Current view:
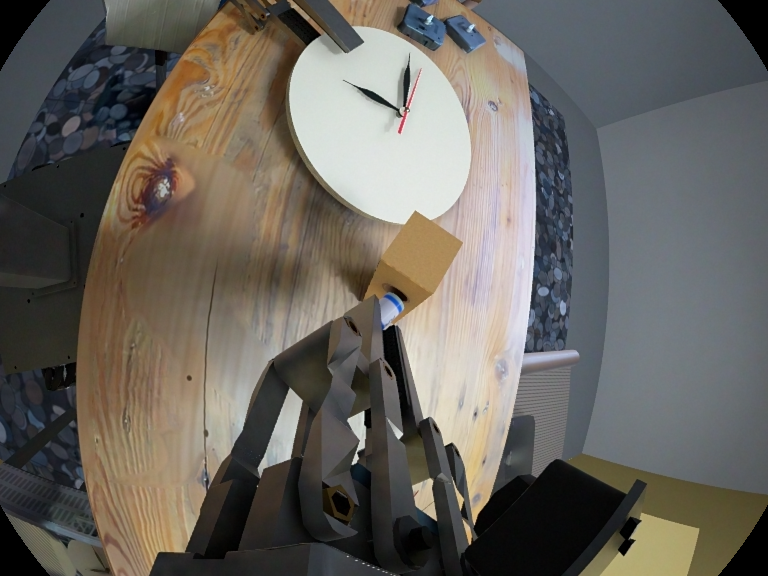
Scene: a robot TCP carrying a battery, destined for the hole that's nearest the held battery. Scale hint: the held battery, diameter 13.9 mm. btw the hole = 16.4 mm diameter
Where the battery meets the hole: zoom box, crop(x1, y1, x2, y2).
crop(340, 230, 440, 330)
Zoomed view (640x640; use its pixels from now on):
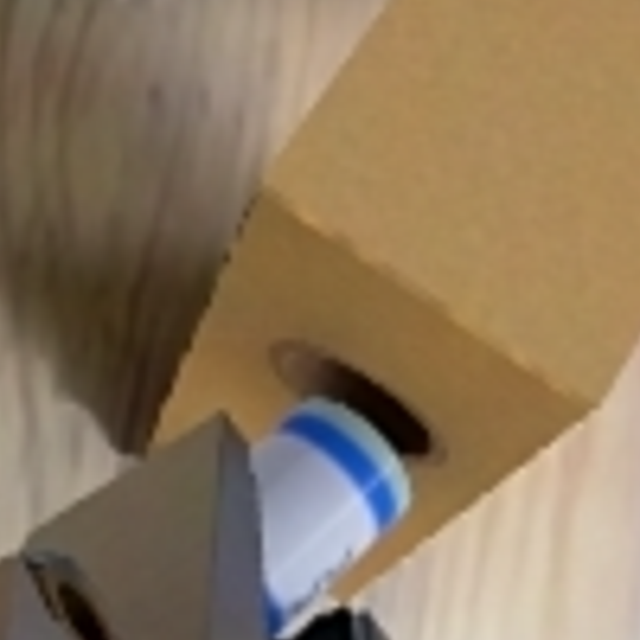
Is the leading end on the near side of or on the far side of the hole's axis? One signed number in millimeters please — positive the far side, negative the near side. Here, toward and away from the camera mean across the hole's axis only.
+3
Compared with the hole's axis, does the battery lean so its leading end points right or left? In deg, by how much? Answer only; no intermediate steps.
right, 12°
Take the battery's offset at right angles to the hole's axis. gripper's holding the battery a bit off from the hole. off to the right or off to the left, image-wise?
to the right
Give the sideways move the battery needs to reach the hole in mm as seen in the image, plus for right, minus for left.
-3 mm
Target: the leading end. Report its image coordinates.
x=357, y=453
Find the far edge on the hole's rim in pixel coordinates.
x=342, y=428
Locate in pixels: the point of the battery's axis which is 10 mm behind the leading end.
x=287, y=521
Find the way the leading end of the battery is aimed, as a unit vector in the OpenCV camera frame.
[0.67, -0.62, 0.41]
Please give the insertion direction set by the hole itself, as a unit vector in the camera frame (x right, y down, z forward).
[0.53, -0.79, 0.31]
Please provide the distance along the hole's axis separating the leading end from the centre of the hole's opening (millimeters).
3 mm
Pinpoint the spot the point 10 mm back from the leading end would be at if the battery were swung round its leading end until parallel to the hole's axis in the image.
x=302, y=538
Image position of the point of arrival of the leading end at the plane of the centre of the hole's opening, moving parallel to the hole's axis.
x=373, y=428
